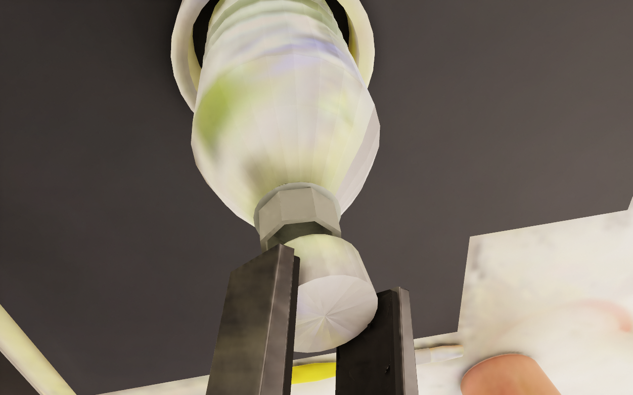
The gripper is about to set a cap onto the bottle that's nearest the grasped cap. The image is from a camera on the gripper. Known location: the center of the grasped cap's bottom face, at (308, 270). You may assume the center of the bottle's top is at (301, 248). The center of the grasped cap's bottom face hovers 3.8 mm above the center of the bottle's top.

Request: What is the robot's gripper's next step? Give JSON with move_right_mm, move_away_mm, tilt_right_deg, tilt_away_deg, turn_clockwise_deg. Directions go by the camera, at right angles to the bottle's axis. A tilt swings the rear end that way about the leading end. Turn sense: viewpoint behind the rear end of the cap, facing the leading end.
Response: {"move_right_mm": -1.2, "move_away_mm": -4.9, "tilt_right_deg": -8, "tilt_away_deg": 1, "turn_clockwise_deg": 0}
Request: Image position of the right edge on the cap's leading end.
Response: (357, 258)
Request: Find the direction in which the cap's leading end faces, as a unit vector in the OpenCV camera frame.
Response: [-0.25, -0.57, 0.78]
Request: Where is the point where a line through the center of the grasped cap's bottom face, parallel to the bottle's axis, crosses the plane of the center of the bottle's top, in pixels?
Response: (307, 260)
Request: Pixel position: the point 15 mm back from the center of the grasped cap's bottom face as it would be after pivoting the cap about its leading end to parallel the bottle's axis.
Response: (315, 314)
